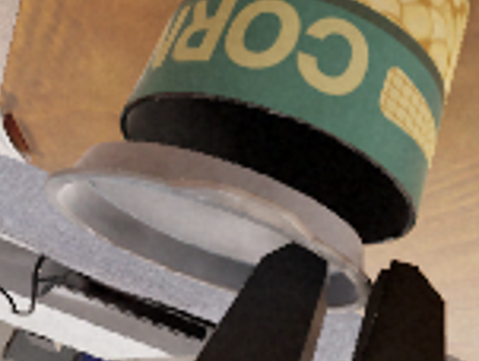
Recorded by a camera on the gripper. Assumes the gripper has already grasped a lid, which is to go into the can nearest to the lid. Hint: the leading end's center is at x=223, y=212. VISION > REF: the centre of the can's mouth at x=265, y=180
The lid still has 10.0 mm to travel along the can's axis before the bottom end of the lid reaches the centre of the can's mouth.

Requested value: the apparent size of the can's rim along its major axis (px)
301 px
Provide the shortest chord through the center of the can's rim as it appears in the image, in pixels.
111 px
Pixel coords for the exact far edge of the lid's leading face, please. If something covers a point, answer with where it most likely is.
x=212, y=246
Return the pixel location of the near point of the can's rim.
x=292, y=119
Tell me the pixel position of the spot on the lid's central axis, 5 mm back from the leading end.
x=214, y=235
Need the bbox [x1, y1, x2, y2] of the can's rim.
[126, 96, 409, 243]
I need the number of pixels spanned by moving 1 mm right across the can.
4.8
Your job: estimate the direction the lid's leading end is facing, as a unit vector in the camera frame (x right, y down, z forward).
[0.28, -0.84, 0.46]
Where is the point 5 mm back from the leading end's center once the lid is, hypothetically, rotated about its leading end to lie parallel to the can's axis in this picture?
x=214, y=235
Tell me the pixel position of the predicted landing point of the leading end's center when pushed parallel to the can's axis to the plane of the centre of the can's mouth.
x=240, y=169
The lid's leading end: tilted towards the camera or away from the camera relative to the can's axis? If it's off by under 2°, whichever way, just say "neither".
neither
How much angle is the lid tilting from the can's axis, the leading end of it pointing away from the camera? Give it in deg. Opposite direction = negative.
-1.4
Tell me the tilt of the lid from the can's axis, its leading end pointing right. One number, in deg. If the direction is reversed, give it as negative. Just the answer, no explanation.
-1.0
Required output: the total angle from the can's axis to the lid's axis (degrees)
1.8°
